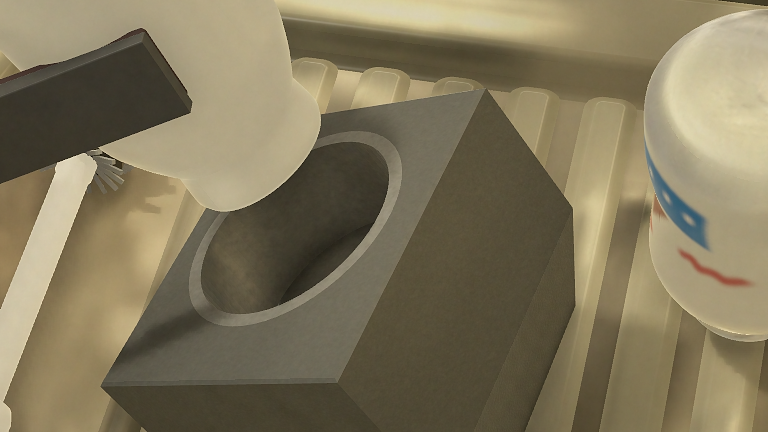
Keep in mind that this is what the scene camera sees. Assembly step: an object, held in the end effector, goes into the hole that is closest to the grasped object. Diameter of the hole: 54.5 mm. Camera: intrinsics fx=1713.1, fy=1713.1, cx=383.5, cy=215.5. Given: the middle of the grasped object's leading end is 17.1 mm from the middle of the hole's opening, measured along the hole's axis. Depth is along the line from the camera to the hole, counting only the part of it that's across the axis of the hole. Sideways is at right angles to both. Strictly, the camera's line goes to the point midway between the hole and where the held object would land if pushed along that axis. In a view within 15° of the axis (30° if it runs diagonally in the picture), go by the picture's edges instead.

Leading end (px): x=260, y=154
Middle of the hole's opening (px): x=293, y=225
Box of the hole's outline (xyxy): [201, 142, 388, 314]
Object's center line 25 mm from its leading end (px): x=196, y=83
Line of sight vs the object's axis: 62 degrees
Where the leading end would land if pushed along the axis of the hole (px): x=300, y=202
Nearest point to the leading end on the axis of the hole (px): x=252, y=177

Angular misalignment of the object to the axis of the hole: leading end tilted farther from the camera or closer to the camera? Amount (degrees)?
0 degrees

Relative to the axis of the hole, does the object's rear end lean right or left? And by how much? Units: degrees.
2 degrees left

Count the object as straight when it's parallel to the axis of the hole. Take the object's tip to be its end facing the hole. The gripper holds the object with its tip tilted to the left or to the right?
The tip is tilted to the right.

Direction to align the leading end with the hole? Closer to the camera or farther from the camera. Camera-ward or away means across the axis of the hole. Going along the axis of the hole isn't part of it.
Closer

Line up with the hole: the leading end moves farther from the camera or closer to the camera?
Closer

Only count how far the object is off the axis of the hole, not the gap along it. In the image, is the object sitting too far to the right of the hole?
Yes
